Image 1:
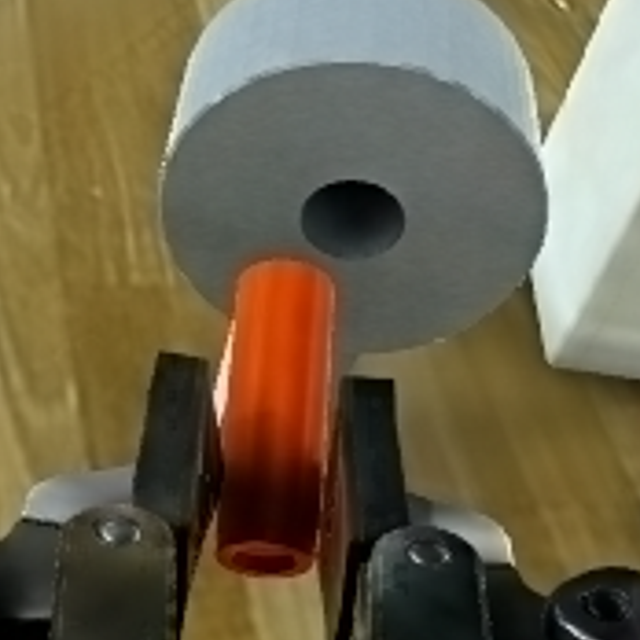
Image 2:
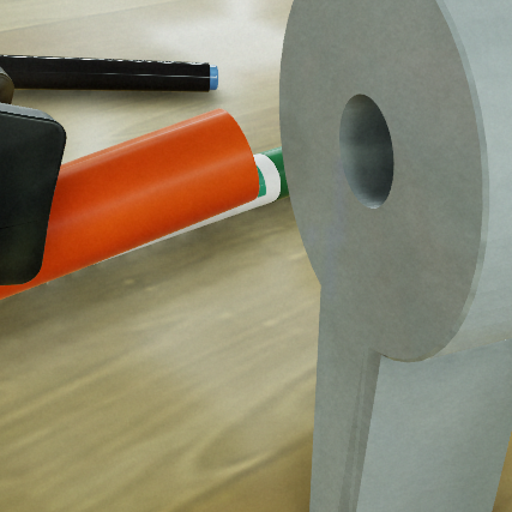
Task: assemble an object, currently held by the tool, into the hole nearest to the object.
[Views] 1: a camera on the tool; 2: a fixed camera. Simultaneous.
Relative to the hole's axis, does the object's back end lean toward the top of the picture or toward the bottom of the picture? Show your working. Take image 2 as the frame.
Leading end at x=237, y=154
20 mm back along its center line: x=107, y=203
If it were straight, that would be at x=100, y=171
The difference has a component of 32.0 px toward the bottom of the picture
At about 7.21 px/mm, that's 32.0 / 7.21 = 4.4 mm
Its back end leans asin(4.4 / 20) = 13° that way, so its leading end points toward the top of the picture
Answer: down
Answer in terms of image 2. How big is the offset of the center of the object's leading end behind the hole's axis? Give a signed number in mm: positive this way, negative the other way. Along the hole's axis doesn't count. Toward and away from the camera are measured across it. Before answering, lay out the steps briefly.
Image 2: leading end at x=237, y=154, hole at x=365, y=151
Image 1: leading end at x=285, y=286, hole at x=352, y=221
Let g be the gap along the axis, d the offset away from image 2's camera, and s the offset downward in image 2
s ≈ -2.1 mm
In image 2 it looks 18.8 mm out along the axis: 0.89 g + 0.46 d = 18.8
In image 1 it looks -9.6 mm across the axis (right is positive): -0.97 d + 0.24 s = -9.6
Solving: g = 16.3 mm, d = 9.4 mm
Answer: 9.4
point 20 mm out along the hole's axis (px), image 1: x=348, y=305
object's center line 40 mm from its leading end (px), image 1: x=267, y=522
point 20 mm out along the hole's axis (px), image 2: x=238, y=169
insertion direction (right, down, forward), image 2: [0.84, -0.14, 0.52]
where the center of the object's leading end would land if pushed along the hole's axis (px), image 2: x=336, y=141
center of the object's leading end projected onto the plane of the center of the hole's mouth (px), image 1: x=292, y=218
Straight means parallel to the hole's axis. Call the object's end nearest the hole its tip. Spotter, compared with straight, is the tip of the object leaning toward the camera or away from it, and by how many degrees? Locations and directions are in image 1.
Toward the camera, 13°
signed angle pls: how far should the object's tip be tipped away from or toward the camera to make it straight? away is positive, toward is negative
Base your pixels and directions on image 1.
+13°
